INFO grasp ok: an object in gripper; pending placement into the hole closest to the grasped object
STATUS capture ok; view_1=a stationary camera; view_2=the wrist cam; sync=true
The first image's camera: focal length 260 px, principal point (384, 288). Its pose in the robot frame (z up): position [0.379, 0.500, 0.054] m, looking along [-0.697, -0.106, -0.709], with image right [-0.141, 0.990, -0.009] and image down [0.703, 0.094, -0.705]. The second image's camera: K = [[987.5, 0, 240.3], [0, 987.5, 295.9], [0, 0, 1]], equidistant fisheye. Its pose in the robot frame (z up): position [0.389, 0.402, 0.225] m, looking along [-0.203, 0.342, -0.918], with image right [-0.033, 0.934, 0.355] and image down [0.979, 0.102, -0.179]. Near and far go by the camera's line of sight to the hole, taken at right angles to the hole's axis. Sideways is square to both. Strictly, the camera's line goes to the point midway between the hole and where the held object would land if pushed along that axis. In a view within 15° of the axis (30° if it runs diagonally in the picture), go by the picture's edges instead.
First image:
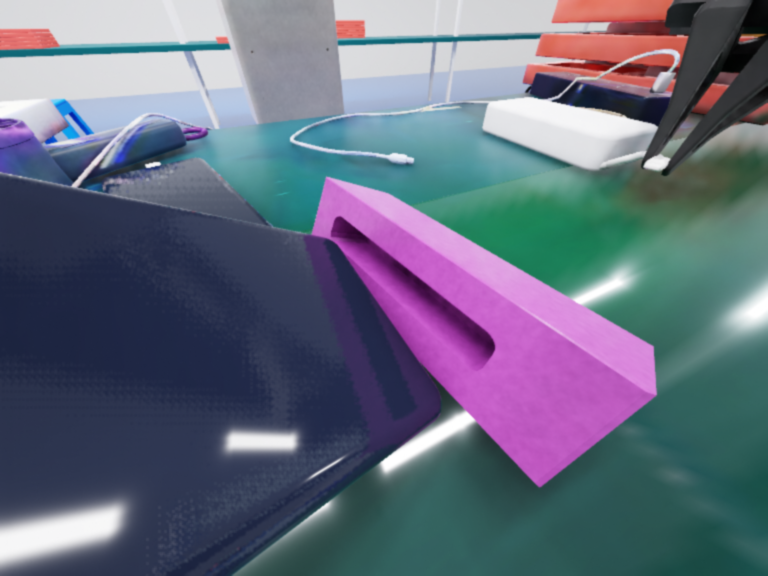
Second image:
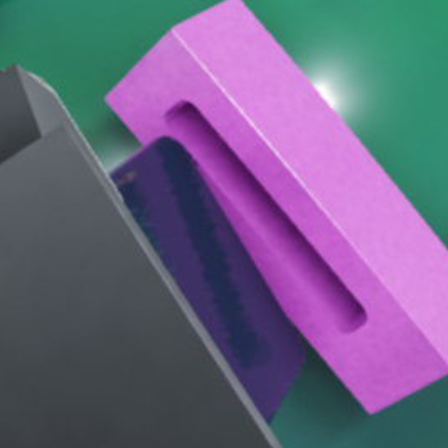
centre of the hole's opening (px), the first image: (390, 275)
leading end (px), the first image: (375, 312)
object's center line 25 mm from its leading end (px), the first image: (312, 318)
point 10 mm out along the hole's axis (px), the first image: (367, 276)
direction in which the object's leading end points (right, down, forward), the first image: [0.65, 0.01, 0.76]
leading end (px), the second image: (234, 249)
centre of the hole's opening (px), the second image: (266, 218)
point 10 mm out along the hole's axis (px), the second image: (249, 234)
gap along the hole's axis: 1.1 mm
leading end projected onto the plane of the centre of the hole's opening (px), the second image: (236, 247)
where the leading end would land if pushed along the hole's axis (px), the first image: (378, 312)
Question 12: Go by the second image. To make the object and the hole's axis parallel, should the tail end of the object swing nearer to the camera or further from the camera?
further
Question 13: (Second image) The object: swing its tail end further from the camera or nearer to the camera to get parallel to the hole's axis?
further
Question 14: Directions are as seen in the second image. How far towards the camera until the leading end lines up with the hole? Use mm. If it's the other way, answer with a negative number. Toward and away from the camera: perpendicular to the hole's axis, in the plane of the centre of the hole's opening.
14.1
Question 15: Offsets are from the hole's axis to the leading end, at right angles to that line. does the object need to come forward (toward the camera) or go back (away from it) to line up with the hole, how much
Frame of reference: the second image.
forward, 14.1 mm
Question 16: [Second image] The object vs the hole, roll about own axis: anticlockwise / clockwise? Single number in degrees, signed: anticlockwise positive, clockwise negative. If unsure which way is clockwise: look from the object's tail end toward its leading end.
-12
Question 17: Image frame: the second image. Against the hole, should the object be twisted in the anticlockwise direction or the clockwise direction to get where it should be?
anticlockwise
